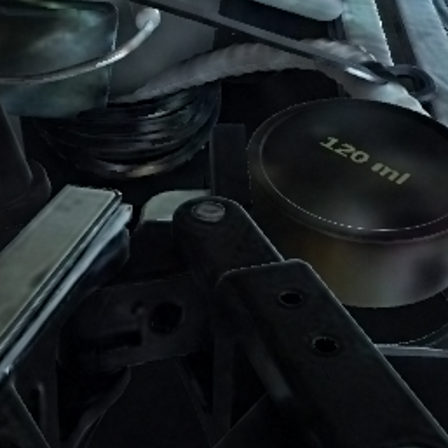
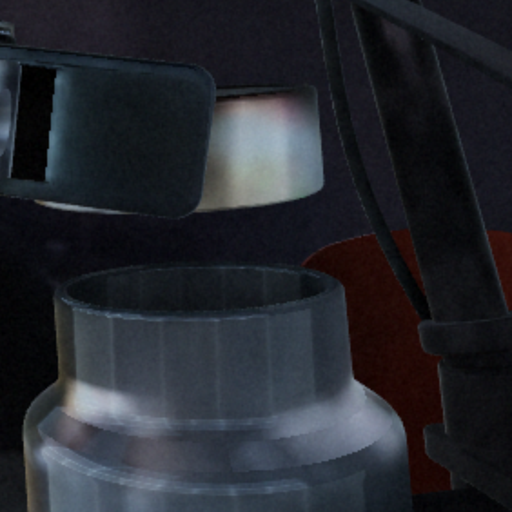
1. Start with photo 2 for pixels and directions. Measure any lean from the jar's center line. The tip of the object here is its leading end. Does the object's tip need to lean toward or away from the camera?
It needs to lean toward the camera.
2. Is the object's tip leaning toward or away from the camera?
It's leaning away from the camera.
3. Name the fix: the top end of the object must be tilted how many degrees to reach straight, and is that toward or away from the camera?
5 degrees away from the camera
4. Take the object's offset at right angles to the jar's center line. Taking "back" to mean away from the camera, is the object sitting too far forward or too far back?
too far back
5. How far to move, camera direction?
4.3 mm toward the camera.
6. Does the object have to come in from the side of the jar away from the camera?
Yes
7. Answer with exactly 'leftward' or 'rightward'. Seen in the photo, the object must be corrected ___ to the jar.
rightward
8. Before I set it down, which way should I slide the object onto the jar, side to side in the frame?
Right
